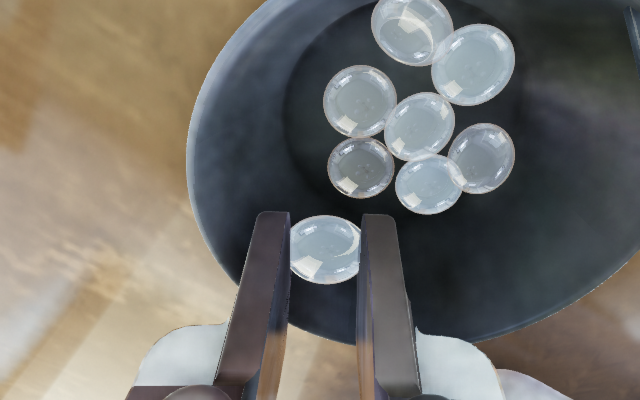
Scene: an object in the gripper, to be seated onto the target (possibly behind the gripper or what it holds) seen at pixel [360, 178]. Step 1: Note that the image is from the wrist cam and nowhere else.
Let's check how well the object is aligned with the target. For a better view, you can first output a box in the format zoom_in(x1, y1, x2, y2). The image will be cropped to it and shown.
zoom_in(240, 110, 420, 290)
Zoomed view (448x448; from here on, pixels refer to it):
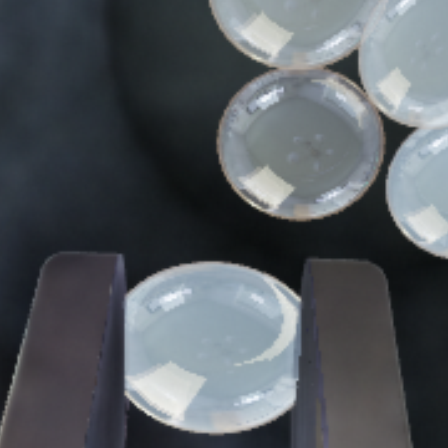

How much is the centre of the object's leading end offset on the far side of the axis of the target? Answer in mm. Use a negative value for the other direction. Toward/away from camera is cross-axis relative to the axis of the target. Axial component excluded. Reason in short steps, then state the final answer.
Leading end at (214, 321), target at (299, 169)
Gap along the axis ≈ 24.1 mm
Pushed straight on, it lands at (232, 188)
Its miss has a component of 24.7 px to the far side
Scale that way ≈ 7.72 px/mm
Offset = 24.7 / 7.72 = 3.2 mm
=> 3.2

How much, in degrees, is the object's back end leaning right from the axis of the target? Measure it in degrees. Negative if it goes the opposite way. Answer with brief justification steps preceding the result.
Leading end at (214, 321)
10 mm back along its center line: (210, 407)
If it were straight, that would be at (204, 395)
The difference has a component of 6.3 px right
At about 11.81 px/mm, that's 6.3 / 11.81 = 0.5 mm
Its back end leans asin(0.5 / 10) = 3° that way, so its leading end points left
=> 3

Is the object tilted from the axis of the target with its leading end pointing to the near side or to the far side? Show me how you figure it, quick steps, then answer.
Leading end at (214, 321)
10 mm back along its center line: (210, 407)
If it were straight, that would be at (204, 395)
The difference has a component of 12.4 px to the far side
At about 8.74 px/mm, that's 12.4 / 8.74 = 1.4 mm
Its back end leans asin(1.4 / 10) = 8° that way, so its leading end points to the near side
=> Near side

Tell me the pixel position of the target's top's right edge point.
(351, 173)

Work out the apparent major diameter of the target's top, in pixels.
103 px

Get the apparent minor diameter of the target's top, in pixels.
89 px

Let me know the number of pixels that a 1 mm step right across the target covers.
9.1

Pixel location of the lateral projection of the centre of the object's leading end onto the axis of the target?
(296, 301)

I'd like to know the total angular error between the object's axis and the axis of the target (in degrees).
9°
